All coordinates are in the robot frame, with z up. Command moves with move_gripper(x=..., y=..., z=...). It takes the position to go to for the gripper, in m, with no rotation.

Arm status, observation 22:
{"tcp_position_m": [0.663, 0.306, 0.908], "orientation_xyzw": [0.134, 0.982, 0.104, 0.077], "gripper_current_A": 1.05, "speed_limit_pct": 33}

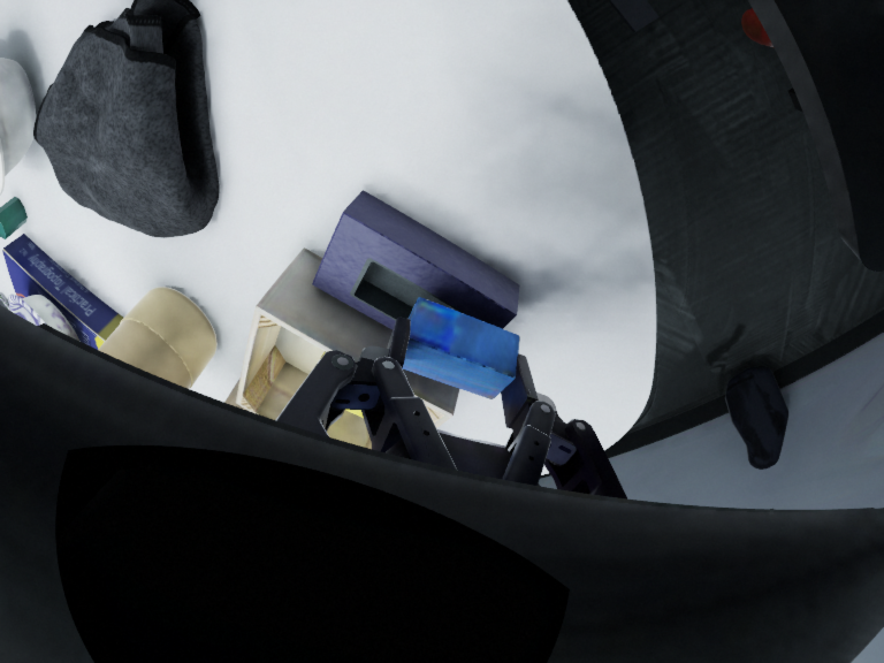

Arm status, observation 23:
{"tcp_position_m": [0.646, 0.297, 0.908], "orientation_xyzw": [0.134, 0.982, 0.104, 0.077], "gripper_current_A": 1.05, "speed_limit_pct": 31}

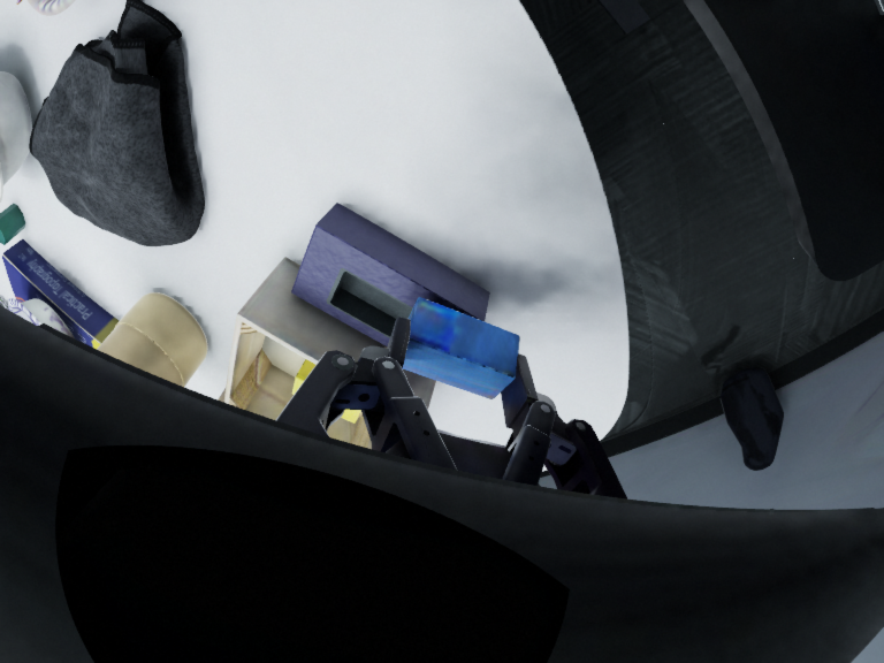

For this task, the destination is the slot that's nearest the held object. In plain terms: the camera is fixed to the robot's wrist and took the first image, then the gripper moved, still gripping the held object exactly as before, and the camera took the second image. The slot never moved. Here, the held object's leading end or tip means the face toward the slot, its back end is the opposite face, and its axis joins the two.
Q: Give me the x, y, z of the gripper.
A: [0.646, 0.297, 0.908]

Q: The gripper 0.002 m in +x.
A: move_gripper(x=0.648, y=0.297, z=0.908)
